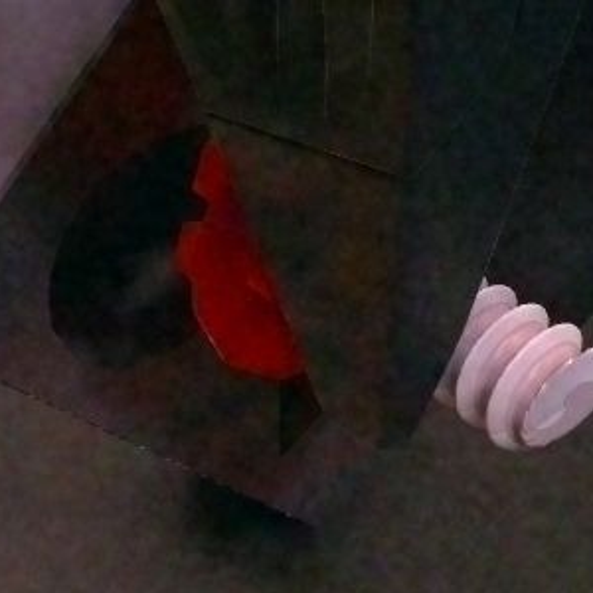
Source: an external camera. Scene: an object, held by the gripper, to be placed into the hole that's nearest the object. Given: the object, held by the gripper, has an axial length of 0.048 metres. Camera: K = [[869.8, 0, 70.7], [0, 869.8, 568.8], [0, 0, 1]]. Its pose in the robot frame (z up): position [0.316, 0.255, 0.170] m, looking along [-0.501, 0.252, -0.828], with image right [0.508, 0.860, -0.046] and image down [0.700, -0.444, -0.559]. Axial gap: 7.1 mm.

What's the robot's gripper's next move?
Swing the object's rear end 2° toward the bottom of the picture and 12° away from the viewer, pivoting on its leading end. Shift the object 1.27 cm toward the bottom of the picture and 0.18 cm toward the viewer. Then slide it straight in.
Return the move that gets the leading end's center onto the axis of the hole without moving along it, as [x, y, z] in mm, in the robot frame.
[0.0, -10.6, -7.2]
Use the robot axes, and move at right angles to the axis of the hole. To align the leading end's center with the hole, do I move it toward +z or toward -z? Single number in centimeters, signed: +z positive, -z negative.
-0.72
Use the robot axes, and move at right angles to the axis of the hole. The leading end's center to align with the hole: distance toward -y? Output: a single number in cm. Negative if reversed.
1.06
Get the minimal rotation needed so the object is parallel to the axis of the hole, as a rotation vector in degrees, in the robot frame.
[0, 10, 7]
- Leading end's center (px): (267, 209)
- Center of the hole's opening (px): (162, 259)
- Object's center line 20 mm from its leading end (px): (366, 274)
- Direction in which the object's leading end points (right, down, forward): [-0.39, -0.64, 0.67]
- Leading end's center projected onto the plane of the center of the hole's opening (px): (233, 182)
